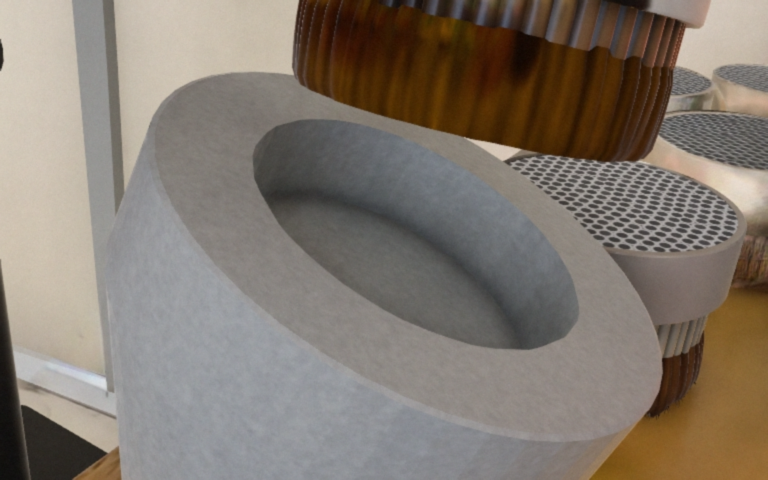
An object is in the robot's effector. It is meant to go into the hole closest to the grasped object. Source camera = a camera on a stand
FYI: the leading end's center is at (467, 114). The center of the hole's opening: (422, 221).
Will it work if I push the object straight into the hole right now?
Not yet. Swing the object's tail end 16° to the right and 12° toward the viewer, pivoting on its leading end. Shift the object 3.2 mm to the right and 3.0 mm away from the viewer. Then slide it straight in.
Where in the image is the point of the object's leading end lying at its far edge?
(486, 101)
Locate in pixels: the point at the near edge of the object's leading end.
(440, 132)
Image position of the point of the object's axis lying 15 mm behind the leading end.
(485, 42)
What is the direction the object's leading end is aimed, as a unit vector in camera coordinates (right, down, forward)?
[-0.21, 0.94, 0.27]
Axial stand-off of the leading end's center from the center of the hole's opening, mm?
28.4 mm
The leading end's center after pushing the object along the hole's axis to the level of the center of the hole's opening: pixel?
(407, 219)
